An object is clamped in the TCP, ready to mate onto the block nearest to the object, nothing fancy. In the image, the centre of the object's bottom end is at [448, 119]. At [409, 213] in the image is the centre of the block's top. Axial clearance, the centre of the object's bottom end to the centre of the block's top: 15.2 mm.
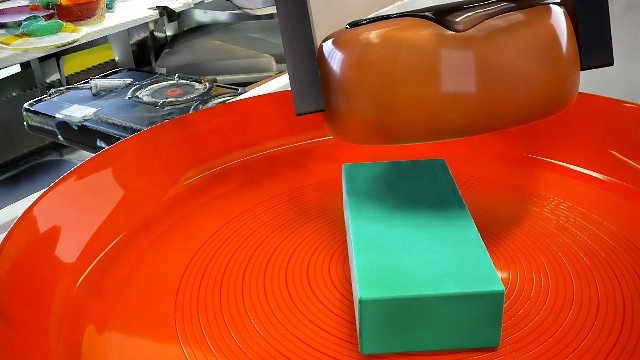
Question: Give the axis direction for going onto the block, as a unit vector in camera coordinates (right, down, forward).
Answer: [0.06, 0.89, 0.44]

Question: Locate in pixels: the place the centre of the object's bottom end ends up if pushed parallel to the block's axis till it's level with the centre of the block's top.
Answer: [446, 176]

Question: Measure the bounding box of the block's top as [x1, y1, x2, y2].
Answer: [340, 154, 508, 298]

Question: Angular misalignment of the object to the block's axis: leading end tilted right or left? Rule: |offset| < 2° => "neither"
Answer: right

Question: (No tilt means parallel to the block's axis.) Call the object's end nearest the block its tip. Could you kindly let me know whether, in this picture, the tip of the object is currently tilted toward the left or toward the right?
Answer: The tip is tilted toward the right.

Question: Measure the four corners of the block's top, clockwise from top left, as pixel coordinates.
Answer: [340, 161], [445, 154], [508, 288], [357, 298]

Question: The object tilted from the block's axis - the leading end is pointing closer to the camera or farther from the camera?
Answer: closer

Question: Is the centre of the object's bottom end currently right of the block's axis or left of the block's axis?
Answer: right

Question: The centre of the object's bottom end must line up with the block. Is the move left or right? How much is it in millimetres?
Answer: left, 8.8 mm

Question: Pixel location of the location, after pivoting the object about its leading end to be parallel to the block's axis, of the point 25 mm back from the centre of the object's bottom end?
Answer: [451, 16]

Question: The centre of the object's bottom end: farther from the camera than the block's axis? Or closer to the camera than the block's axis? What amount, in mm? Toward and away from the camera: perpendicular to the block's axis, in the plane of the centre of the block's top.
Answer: farther, 19.5 mm
